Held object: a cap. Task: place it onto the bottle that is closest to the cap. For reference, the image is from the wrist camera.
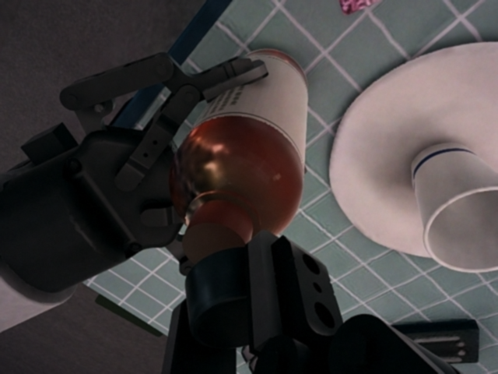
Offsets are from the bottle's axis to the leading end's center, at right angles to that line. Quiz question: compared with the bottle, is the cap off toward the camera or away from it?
Toward it

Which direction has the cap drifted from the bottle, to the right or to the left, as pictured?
It has drifted to the right.

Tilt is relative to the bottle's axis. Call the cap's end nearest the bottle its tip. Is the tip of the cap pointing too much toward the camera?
Yes

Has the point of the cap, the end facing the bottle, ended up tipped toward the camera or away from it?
Toward the camera

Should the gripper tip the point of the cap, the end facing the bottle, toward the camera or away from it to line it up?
Away from it

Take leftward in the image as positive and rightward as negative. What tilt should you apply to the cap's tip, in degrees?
-22°
